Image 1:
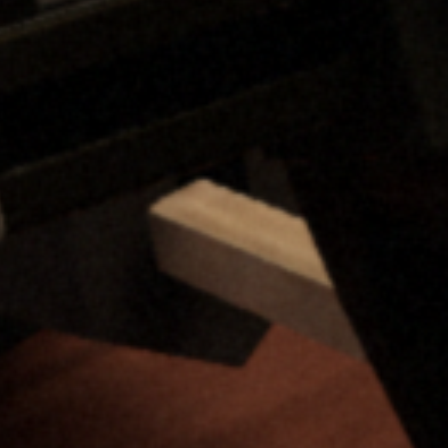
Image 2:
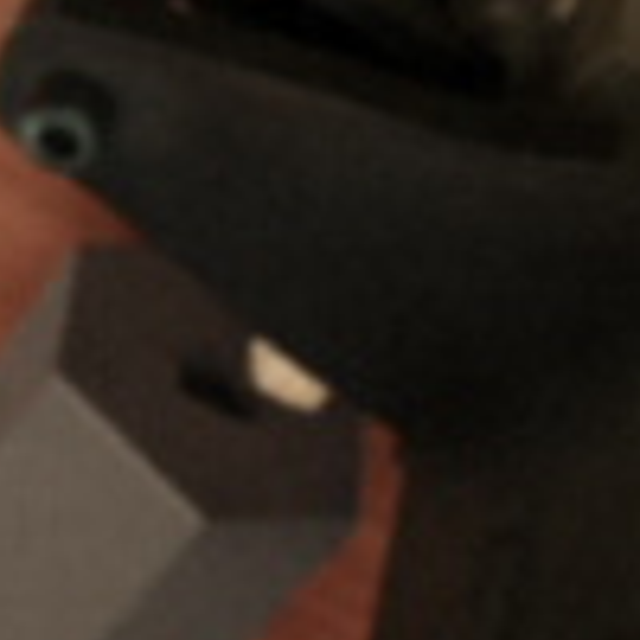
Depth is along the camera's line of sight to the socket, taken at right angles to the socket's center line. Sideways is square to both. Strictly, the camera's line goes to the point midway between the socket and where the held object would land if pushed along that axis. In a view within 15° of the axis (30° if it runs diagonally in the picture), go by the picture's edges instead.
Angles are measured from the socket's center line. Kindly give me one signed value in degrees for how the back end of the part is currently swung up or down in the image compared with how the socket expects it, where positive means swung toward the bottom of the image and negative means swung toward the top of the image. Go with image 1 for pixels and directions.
+7°
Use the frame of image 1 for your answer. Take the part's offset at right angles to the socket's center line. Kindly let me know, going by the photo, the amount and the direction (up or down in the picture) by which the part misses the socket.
Down, 4.6 mm
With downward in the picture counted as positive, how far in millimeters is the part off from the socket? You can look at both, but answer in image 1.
+4.6 mm
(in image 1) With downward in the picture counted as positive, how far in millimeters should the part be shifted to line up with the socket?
-4.6 mm
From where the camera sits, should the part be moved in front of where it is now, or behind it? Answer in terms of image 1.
behind
